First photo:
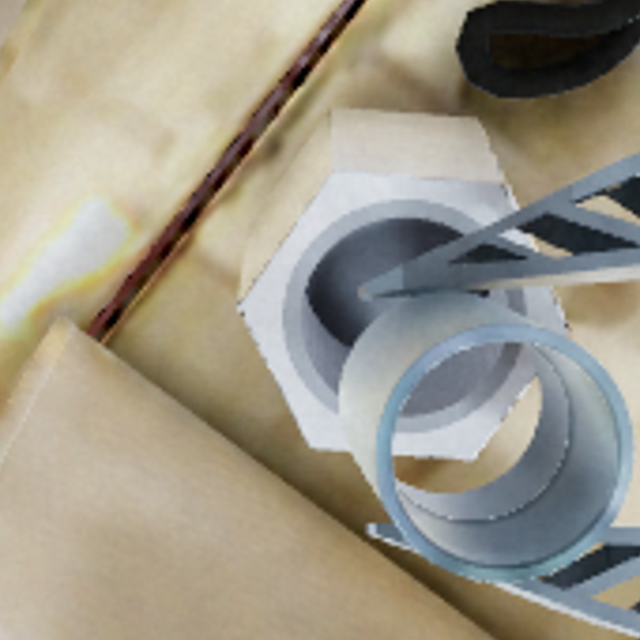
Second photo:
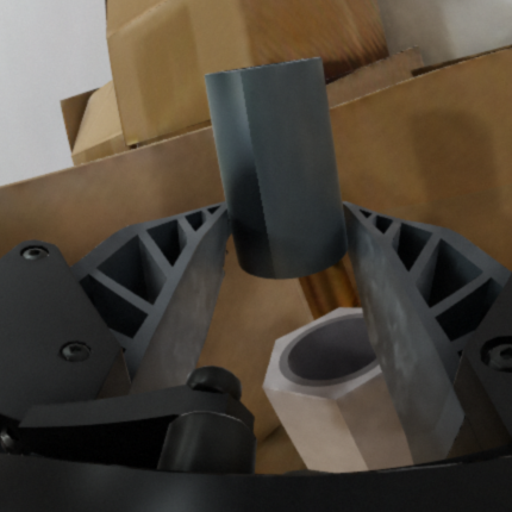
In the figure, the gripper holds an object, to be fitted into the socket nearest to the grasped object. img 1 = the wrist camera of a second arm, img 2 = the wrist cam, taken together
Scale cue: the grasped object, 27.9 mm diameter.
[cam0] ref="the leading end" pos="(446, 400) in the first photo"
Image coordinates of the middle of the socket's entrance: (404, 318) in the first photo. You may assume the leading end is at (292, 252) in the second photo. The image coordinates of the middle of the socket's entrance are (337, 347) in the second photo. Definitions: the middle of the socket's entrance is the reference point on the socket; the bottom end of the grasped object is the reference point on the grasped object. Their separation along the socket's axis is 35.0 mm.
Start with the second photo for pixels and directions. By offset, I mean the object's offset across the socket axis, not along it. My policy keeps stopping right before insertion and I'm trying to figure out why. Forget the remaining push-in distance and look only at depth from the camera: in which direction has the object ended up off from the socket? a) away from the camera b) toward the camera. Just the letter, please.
b

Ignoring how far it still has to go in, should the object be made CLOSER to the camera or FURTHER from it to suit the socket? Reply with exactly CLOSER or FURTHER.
FURTHER

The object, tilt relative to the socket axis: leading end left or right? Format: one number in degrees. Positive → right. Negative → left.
-10

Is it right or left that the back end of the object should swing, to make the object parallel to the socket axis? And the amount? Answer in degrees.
Left, 10 deg

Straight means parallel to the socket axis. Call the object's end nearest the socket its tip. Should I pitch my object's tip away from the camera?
No.

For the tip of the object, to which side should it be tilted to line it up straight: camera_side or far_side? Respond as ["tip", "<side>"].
["tip", "camera_side"]
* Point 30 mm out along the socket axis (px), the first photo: (412, 380)
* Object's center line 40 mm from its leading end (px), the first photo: (494, 443)
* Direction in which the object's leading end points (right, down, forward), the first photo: [-0.07, -0.12, 0.99]
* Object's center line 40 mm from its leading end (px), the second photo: (268, 99)
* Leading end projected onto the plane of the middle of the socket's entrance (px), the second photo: (334, 356)
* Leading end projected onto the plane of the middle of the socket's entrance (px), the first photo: (433, 326)

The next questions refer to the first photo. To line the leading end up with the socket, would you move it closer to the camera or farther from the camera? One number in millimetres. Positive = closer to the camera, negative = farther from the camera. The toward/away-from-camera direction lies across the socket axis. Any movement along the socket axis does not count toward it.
1.8

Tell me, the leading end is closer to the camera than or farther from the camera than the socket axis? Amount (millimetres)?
Farther, 1.8 mm
